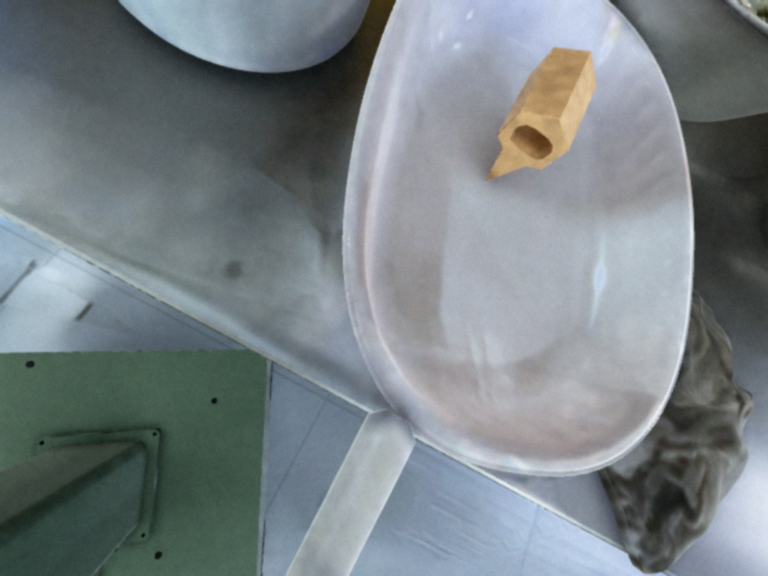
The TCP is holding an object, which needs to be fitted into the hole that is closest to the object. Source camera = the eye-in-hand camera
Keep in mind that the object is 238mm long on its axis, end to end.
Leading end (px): [398, 415]
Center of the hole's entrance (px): [531, 142]
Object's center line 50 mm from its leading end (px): [331, 544]
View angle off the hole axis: 41 degrees
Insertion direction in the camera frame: [0.48, -0.82, 0.31]
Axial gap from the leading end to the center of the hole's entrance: 171.6 mm
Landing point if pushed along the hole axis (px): [536, 131]
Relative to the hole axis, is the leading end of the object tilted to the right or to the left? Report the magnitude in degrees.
Right, 1 degree
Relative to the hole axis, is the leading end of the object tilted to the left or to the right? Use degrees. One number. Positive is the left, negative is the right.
-1
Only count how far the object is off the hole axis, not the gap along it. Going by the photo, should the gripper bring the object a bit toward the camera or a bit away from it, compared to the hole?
A bit away from the camera, 7.8 mm.
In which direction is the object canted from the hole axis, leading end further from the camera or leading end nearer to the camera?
Nearer
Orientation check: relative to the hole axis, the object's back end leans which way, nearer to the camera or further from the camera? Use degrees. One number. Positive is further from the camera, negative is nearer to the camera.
2
